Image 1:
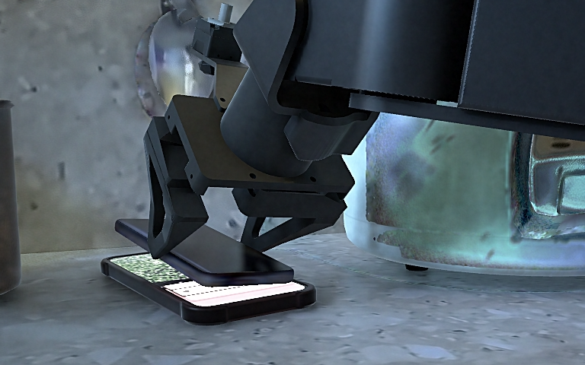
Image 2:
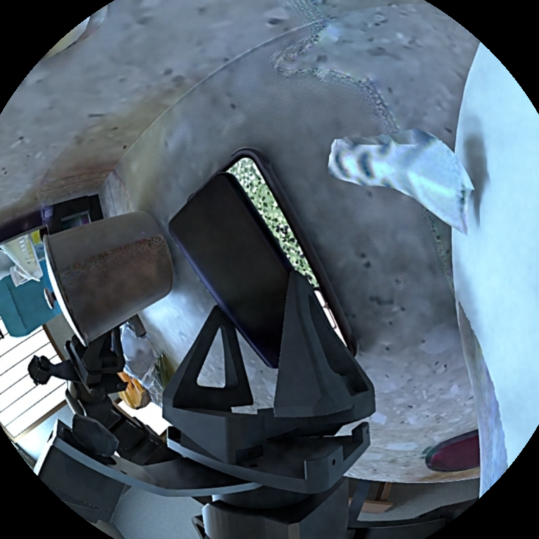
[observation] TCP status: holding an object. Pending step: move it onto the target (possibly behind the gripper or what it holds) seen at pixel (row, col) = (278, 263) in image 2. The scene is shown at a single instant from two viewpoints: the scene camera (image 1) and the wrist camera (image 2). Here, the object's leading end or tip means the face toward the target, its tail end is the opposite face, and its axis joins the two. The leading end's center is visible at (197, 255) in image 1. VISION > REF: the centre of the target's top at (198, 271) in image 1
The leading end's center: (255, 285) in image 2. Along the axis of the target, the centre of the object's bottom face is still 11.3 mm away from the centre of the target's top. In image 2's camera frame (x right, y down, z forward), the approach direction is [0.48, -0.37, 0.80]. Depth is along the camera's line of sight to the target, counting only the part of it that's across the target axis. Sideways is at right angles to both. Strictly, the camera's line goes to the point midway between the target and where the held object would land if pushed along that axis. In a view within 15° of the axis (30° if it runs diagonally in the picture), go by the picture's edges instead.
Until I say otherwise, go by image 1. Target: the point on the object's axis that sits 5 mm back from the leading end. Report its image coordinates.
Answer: (198, 247)
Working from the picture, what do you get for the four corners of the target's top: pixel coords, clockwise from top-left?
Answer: (94, 259), (198, 246), (324, 287), (197, 309)
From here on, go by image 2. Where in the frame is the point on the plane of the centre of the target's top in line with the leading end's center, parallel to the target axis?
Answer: (263, 279)
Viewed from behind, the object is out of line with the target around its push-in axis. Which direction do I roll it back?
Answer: Clockwise
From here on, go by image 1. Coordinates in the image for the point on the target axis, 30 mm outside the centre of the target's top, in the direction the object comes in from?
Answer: (196, 226)
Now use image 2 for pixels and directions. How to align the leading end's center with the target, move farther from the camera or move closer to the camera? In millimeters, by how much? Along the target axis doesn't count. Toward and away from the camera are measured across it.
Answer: 0.6 mm closer
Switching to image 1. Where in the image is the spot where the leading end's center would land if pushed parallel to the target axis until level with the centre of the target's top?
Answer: (197, 271)
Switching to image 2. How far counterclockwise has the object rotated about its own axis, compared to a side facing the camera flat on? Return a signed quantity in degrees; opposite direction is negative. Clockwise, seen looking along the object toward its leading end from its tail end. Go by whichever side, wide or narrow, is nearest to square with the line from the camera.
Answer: -21.0
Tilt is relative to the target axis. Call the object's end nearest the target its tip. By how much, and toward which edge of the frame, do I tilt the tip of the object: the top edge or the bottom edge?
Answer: 7.5° toward the bottom edge
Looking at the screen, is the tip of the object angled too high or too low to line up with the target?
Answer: Too high
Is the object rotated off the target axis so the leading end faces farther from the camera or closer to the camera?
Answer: Farther
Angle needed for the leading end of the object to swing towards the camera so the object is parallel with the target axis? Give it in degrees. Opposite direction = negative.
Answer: 4.6
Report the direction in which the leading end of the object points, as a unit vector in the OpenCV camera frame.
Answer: [0.34, -0.42, 0.84]
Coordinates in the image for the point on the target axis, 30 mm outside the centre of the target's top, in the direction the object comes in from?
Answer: (239, 298)
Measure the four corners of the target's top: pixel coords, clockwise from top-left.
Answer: (181, 204), (248, 139), (360, 362), (275, 369)
